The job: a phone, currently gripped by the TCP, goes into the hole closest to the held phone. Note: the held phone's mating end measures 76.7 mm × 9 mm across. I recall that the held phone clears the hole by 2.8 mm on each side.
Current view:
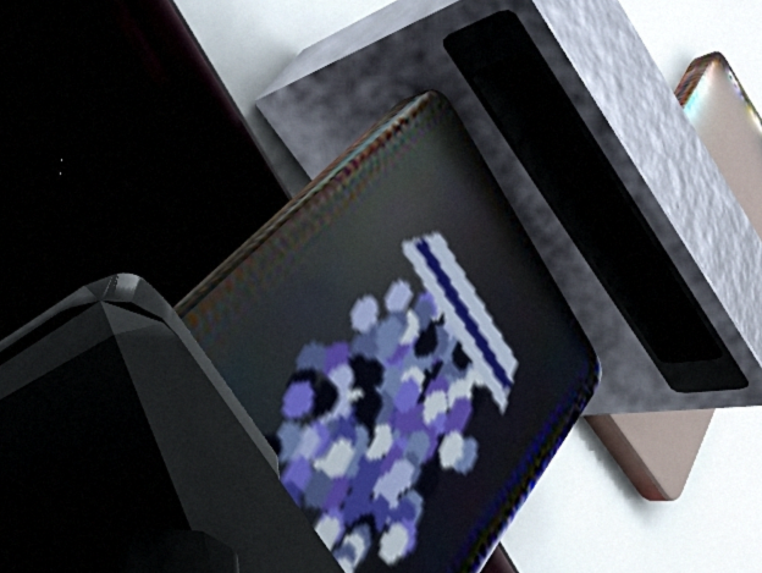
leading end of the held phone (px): [511, 234]
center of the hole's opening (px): [600, 219]
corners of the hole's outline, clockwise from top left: [469, 73], [528, 48], [725, 358], [661, 364]
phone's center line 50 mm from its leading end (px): [394, 376]
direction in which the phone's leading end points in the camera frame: [0.62, -0.56, 0.56]
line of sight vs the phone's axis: 43°
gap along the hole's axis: 7 mm
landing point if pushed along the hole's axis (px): [524, 215]
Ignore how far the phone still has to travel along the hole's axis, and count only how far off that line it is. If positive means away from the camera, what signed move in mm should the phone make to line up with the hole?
-9 mm
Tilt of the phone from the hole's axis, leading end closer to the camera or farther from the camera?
farther
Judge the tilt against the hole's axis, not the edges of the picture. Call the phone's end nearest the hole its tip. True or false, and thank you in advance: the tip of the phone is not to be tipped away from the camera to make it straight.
True
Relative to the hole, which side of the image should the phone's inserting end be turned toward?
Left
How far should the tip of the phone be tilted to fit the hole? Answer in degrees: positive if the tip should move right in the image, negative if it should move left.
-5°
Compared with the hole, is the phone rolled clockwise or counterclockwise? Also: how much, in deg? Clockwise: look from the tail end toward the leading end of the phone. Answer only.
counterclockwise, 1°
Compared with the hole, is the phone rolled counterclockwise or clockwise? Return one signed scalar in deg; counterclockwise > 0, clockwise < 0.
1
